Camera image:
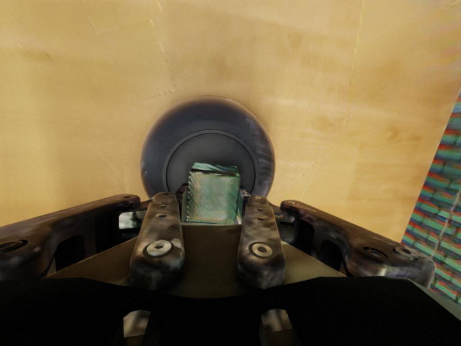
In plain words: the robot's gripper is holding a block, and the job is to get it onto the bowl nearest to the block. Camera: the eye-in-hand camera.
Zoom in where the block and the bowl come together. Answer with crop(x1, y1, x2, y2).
crop(110, 80, 300, 270)
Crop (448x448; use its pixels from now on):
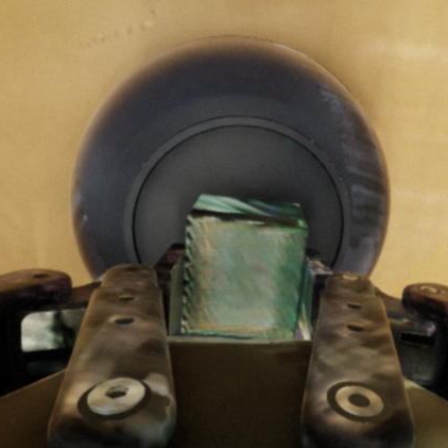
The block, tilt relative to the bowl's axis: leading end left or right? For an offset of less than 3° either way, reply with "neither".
Right
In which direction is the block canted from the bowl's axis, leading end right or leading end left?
Right
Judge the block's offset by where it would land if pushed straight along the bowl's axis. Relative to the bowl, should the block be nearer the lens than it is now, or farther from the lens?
Nearer
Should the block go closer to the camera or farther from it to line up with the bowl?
Closer
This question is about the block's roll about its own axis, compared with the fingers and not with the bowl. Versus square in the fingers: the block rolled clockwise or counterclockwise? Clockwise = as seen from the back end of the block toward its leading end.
Clockwise
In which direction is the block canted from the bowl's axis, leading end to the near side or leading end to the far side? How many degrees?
0°
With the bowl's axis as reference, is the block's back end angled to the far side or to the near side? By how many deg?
0°
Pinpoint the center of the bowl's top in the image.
(244, 230)
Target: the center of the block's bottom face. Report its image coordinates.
(247, 249)
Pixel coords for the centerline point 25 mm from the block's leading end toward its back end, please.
(245, 275)
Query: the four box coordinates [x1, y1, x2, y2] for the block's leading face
[194, 193, 301, 299]
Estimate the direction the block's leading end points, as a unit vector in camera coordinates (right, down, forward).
[-0.07, -0.27, 0.96]
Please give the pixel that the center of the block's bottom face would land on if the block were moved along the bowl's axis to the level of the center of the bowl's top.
(245, 241)
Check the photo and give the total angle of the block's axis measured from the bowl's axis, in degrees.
5°
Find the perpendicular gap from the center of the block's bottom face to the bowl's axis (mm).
4.8 mm
